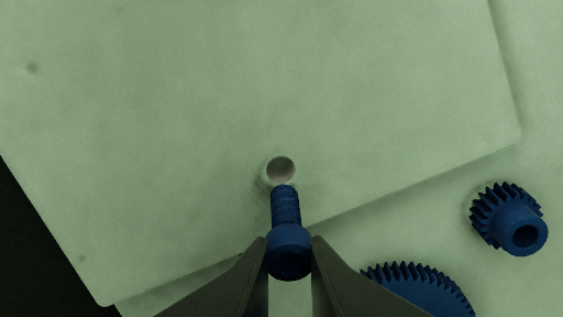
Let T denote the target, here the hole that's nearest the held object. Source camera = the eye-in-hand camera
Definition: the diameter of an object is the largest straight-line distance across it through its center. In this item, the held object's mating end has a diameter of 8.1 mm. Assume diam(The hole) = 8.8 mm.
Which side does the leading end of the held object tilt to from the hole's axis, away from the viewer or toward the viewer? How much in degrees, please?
11° toward
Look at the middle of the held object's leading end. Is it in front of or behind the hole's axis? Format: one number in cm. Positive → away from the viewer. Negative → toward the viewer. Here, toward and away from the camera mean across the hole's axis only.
0.2
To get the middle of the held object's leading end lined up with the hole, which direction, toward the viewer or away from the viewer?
toward
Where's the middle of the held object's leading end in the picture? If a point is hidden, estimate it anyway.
(284, 195)
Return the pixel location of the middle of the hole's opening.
(280, 170)
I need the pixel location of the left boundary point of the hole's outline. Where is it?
(266, 172)
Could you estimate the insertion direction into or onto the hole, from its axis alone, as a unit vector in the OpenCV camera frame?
[-0.06, -0.35, 0.93]
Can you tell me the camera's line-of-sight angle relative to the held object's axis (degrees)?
36
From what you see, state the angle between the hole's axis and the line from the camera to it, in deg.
22
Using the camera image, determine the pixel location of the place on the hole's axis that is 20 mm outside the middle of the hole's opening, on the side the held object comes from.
(285, 196)
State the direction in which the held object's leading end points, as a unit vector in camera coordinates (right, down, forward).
[-0.05, -0.54, 0.84]
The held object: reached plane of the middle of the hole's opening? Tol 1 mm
no
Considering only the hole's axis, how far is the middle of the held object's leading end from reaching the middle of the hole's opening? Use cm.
1.6 cm
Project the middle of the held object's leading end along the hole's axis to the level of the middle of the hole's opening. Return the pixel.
(280, 174)
